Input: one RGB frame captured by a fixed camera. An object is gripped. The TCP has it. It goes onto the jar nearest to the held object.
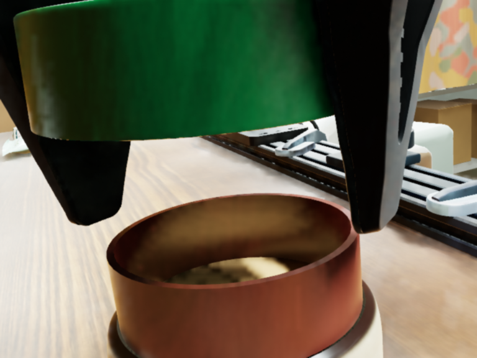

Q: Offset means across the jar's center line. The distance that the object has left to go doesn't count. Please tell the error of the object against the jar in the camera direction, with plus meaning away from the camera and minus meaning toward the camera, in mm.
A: -6.4 mm
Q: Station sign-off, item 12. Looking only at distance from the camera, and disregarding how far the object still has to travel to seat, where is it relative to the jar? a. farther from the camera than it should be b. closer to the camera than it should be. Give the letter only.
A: b
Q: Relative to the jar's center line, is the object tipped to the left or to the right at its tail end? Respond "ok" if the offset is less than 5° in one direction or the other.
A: ok
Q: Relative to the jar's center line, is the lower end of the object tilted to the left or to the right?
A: left
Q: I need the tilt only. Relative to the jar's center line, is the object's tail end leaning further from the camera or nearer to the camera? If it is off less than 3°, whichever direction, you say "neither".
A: neither
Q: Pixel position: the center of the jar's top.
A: (232, 229)
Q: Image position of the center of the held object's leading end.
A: (200, 108)
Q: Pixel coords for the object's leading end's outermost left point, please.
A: (39, 122)
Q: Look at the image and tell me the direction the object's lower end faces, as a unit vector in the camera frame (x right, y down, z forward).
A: [0.08, 0.96, 0.26]
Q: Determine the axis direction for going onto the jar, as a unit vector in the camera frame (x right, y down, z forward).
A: [0.11, 0.96, 0.26]
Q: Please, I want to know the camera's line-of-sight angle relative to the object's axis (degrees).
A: 83°
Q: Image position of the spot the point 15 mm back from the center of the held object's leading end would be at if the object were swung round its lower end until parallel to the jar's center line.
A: (191, 35)
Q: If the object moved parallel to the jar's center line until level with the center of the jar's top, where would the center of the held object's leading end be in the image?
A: (217, 241)
